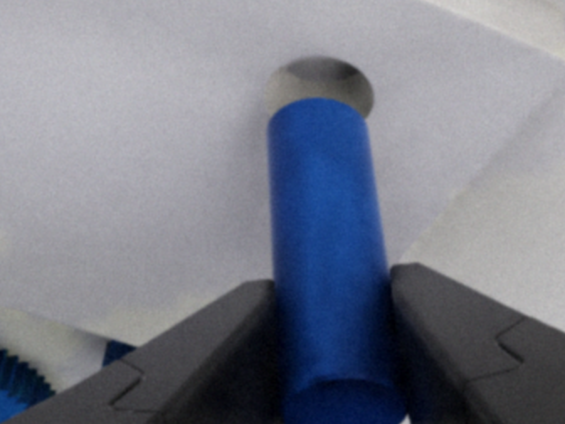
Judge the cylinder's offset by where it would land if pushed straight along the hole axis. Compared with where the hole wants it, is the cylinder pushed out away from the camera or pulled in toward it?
Pulled in
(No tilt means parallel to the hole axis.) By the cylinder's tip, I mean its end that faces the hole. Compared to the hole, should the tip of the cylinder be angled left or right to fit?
Right.
